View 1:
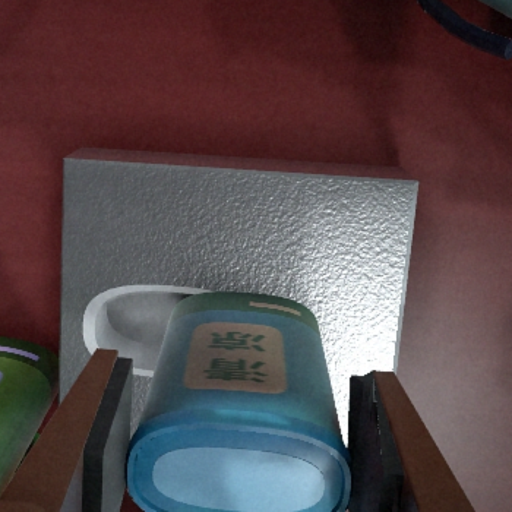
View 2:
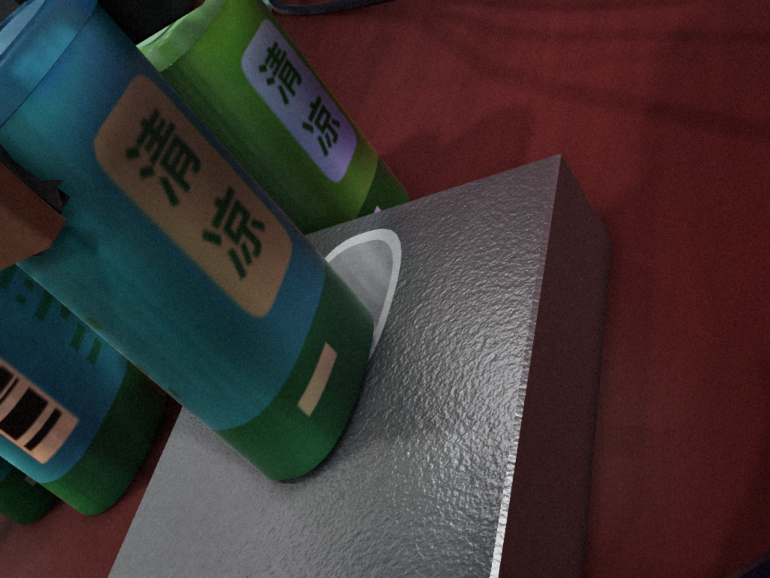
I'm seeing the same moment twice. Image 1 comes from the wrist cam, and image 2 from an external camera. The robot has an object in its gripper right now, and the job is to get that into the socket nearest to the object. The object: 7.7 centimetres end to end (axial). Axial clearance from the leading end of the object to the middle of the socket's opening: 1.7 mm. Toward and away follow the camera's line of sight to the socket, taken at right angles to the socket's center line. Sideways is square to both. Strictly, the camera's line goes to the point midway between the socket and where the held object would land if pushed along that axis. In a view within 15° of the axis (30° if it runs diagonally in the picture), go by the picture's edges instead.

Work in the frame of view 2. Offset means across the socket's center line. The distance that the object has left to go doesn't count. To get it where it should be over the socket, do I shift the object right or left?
right

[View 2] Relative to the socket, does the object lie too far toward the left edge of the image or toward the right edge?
It lies too far toward the left edge.

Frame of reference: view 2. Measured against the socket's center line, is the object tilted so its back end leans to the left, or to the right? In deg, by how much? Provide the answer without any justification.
1 deg left

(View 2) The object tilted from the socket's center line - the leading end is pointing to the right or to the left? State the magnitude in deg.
1 deg right

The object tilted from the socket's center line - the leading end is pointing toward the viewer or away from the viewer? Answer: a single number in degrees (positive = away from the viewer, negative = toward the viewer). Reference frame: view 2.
-1

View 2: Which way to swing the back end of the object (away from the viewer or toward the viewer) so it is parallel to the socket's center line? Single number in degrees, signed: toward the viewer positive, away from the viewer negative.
1

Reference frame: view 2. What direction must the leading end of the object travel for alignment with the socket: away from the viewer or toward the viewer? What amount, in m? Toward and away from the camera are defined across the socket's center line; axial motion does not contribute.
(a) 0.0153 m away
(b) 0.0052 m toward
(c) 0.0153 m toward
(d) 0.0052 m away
a
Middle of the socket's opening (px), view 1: (170, 332)
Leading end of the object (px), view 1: (243, 330)
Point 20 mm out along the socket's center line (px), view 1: (162, 359)
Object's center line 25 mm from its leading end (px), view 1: (242, 367)
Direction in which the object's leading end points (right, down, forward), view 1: [0.07, -0.25, 0.97]
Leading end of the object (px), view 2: (317, 386)
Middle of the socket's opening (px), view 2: (338, 314)
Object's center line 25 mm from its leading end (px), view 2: (229, 299)
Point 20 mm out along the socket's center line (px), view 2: (277, 247)
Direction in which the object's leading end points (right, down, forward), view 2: [0.55, 0.64, 0.54]
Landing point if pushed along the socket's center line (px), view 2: (322, 391)
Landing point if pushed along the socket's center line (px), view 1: (243, 328)
